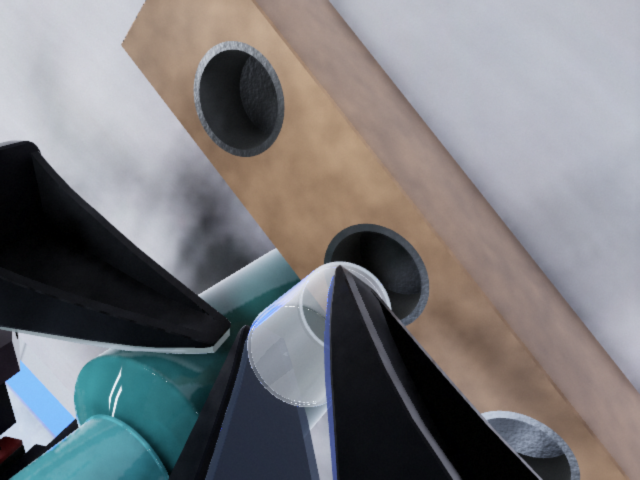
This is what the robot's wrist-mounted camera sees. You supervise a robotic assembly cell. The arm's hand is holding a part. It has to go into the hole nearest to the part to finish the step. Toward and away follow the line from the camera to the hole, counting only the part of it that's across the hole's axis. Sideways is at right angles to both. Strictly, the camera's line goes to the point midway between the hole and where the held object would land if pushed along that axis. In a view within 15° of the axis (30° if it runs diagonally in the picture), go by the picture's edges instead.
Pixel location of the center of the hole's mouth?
(373, 278)

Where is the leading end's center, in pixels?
(344, 308)

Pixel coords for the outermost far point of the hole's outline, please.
(345, 304)

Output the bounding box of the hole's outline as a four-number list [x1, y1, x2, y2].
[330, 231, 421, 322]

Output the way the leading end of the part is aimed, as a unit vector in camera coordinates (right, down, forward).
[0.37, -0.22, 0.90]

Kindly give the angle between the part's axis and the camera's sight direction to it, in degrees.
27.8°

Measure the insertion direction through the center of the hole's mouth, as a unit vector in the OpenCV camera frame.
[0.50, -0.34, 0.80]

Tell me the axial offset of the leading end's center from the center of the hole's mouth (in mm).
8.3 mm

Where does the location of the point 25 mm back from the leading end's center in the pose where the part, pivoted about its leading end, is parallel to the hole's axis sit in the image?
(278, 371)

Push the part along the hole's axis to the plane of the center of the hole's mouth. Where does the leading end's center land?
(361, 292)

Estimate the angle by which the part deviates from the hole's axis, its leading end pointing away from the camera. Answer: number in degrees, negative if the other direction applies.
11.8

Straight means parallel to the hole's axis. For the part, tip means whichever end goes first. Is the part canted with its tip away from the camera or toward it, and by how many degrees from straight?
Tip away from the camera, 11.8°

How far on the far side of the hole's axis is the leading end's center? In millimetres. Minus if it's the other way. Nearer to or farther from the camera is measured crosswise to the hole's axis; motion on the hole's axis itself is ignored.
5.1

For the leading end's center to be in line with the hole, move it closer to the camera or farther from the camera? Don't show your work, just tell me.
closer

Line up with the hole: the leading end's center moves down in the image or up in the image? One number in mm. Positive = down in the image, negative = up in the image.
-0.3
